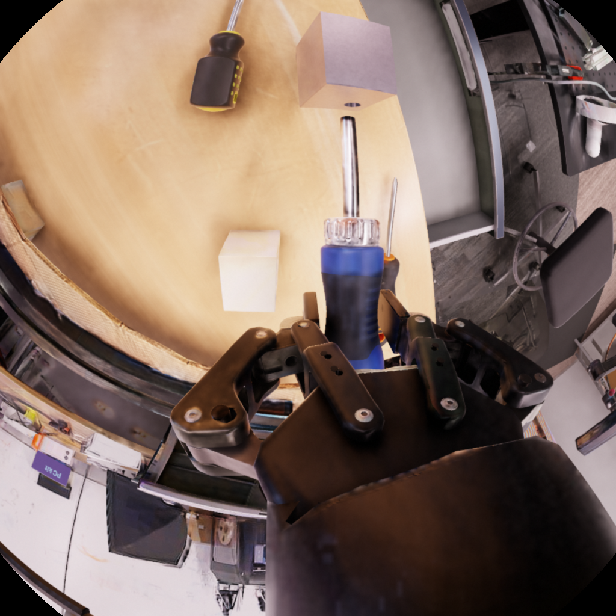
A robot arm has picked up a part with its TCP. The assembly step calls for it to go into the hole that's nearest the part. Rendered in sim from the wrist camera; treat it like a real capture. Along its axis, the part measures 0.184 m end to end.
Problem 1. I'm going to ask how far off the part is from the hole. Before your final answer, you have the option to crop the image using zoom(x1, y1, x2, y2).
zoom(300, 90, 400, 190)
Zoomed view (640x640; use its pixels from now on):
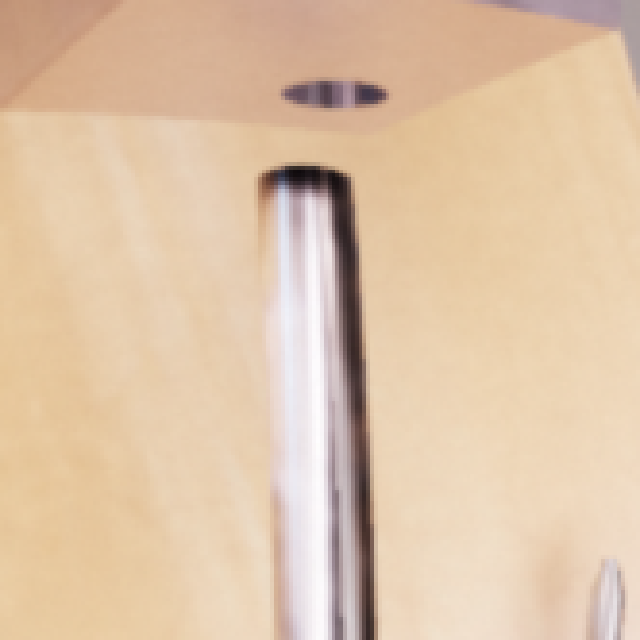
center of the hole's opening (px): (335, 94)
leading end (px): (304, 181)
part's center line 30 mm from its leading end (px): (320, 507)
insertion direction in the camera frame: [-0.05, -0.90, -0.44]
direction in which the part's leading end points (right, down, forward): [-0.02, -0.96, -0.27]
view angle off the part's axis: 66°
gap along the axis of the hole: 8.8 mm
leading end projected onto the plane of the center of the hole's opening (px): (299, 88)
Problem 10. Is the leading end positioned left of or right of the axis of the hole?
left
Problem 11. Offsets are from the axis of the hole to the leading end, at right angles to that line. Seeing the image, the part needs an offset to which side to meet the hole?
The right
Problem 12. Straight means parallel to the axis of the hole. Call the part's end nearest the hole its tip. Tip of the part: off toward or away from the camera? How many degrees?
Away, 11°
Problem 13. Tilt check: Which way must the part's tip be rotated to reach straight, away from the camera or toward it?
The tip must be rotated 11° toward the camera.
